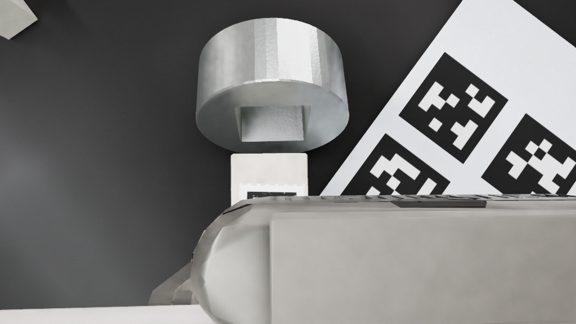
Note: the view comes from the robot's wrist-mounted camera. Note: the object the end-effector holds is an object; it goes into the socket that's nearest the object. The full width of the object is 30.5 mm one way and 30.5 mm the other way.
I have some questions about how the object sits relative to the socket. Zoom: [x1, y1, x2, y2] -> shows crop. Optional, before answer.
[160, 20, 360, 220]
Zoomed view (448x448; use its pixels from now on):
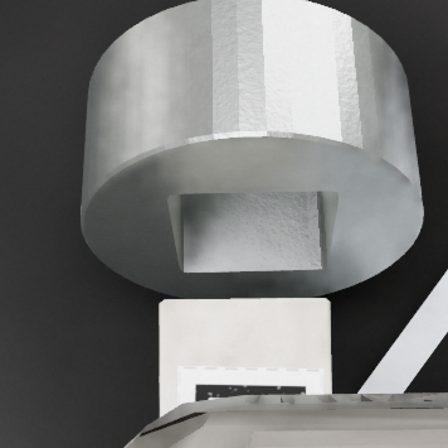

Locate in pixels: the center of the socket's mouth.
(253, 235)

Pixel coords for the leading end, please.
(244, 305)

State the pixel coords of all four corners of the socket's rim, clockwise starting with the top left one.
(166, 194), (340, 190), (327, 269), (180, 272)

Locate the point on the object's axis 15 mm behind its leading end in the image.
(245, 383)

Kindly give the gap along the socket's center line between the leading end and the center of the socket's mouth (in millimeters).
19 mm

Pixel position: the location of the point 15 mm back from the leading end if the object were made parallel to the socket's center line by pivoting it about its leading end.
(246, 379)

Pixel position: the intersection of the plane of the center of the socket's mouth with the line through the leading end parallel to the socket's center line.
(242, 220)

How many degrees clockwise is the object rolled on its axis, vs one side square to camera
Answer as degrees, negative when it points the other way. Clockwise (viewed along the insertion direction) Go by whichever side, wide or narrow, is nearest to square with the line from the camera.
0

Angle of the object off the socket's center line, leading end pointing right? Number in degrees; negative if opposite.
1

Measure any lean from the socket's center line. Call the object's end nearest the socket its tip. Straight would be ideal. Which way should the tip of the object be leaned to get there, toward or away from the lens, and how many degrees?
Away from the lens, 20°

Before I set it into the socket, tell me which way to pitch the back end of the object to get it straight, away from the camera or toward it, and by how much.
Toward the camera by 20°

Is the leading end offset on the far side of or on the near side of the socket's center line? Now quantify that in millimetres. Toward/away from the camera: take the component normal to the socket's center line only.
near side, 6 mm

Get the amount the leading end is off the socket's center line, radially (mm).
7 mm
